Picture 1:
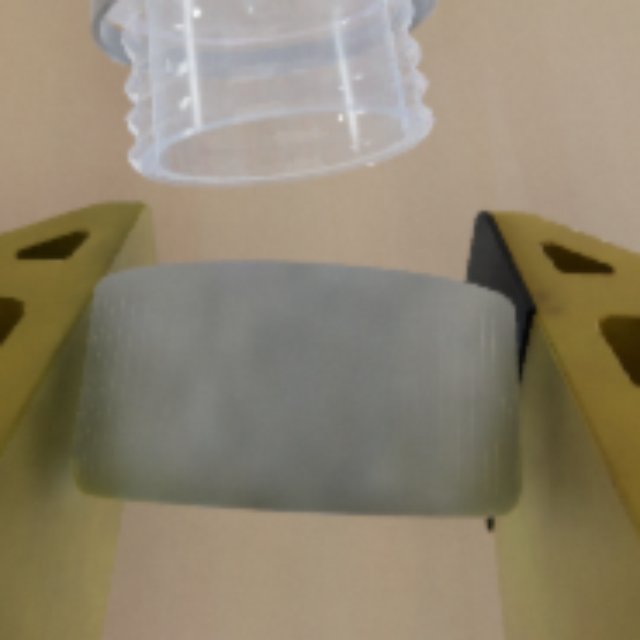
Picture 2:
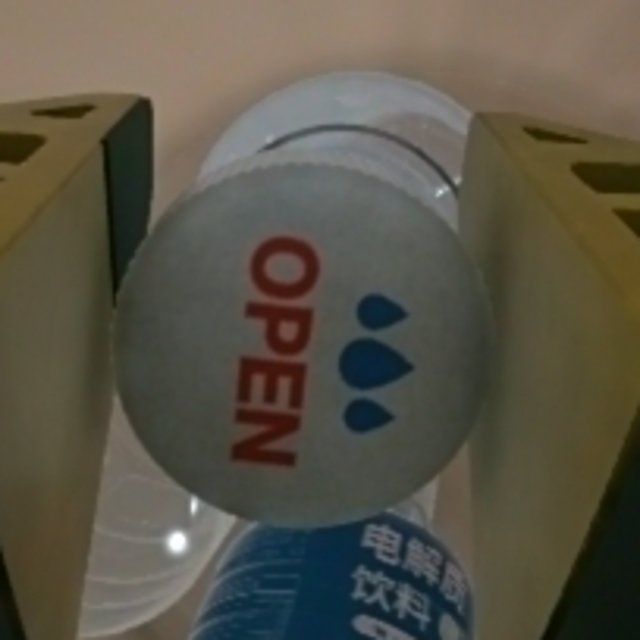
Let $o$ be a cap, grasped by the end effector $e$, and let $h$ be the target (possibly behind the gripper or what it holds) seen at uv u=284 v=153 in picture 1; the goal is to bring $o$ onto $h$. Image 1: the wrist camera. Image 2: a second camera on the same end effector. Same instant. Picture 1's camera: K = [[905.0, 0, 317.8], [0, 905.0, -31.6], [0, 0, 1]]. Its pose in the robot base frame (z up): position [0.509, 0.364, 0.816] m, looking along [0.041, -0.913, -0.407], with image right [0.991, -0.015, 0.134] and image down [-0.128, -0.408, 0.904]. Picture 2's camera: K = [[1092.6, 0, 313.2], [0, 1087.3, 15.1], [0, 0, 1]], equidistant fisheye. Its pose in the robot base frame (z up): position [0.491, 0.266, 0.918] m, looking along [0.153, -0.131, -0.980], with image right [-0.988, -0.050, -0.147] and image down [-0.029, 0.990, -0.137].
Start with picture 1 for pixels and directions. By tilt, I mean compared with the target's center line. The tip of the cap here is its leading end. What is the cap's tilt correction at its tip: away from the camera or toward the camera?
The tip needs 5° toward the camera.

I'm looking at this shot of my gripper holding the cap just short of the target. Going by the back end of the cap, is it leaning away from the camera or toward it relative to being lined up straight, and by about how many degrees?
Toward the camera, 5°

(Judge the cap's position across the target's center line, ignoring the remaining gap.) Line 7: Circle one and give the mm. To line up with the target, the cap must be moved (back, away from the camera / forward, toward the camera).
Back, away from the camera, 3.6 mm

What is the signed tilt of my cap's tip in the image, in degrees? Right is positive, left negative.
10°

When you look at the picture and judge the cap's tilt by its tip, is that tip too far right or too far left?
The tip is too far right.
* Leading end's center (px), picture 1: (304,302)
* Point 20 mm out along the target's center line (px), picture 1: (312,384)
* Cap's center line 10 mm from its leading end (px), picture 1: (298,435)
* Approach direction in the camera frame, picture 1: [-0.13, -0.90, 0.41]
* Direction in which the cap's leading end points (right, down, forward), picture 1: [0.04, -0.87, 0.48]
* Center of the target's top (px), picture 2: (324,271)
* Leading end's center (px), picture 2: (301,319)
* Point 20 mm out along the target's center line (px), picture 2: (295,292)
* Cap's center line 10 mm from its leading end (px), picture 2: (302,344)
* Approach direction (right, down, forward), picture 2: [0.15, 0.14, 0.98]
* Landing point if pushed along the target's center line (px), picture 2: (320,302)
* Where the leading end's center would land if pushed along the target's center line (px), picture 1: (285,143)
